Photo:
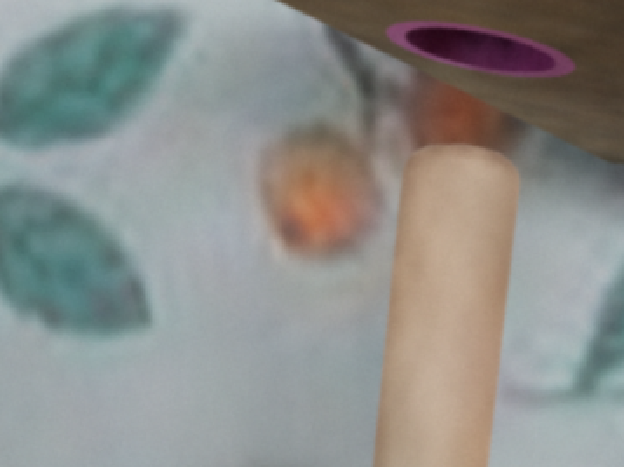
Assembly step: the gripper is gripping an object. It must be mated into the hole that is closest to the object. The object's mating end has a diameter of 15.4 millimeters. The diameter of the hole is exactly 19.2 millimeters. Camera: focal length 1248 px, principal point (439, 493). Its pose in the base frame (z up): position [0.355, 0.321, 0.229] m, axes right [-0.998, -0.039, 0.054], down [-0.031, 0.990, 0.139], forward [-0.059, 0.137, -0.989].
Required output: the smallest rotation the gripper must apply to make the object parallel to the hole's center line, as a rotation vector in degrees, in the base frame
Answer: [0, 0, -4]
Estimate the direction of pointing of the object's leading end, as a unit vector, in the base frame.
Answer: [-0.07, -1.00, 0.01]
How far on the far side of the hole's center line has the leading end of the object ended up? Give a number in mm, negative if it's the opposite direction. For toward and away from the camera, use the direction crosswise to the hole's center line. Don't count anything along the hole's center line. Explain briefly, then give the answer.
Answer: Leading end at (464, 143), hole at (480, 50)
Gap along the axis ≈ 10.9 mm
Pushed straight in, it lands at (480, 57)
Its miss has a component of 6.9 px away from the camera
Scale that way ≈ 1.75 px/mm
Offset = 6.9 / 1.75 = 3.9 mm
Answer: +3.9
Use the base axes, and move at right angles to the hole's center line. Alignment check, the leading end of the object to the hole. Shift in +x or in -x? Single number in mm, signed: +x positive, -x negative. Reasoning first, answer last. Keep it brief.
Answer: Move right ≈ -0.1 mm, along [-0.99, 0.14, 0.05]
Move away from the camera ≈ -3.9 mm, along [-0.05, 0.01, -1.00]
x: -0.1 × -0.99 + -3.9 × -0.05 = 0.3 mm
Answer: +0.3
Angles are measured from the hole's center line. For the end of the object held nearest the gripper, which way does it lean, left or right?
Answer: right
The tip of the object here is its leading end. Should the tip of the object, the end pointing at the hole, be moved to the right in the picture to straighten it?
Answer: Yes
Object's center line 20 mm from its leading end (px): (448, 299)
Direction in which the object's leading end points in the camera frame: [0.11, -0.98, -0.14]
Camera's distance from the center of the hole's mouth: 16.6 cm
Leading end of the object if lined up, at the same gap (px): (464, 139)
